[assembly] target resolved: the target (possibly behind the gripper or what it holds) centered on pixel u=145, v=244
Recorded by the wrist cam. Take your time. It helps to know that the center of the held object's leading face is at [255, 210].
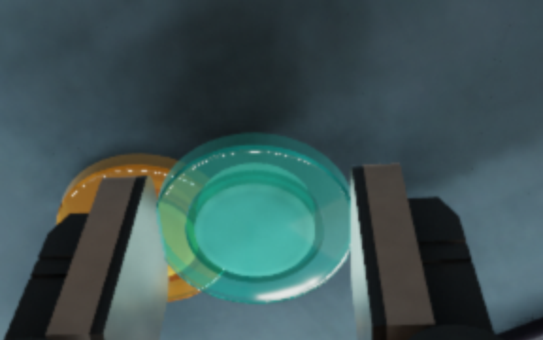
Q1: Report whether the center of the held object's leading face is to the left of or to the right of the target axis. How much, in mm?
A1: 17.1 mm right
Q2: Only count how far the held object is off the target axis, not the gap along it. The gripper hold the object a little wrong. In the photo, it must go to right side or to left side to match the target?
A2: Left side
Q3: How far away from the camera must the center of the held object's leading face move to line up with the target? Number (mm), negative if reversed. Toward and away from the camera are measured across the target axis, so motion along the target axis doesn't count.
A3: 13.5
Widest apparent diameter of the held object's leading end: 195 px
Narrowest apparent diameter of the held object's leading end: 153 px
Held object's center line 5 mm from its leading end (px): [254, 231]
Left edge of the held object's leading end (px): [158, 199]
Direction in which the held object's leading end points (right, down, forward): [0.05, -0.68, 0.73]
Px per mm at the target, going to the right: 6.0
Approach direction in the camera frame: [0.05, -0.70, 0.72]
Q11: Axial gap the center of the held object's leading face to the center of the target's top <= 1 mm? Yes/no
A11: No
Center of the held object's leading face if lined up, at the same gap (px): [142, 261]
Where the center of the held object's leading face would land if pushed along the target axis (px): [255, 194]
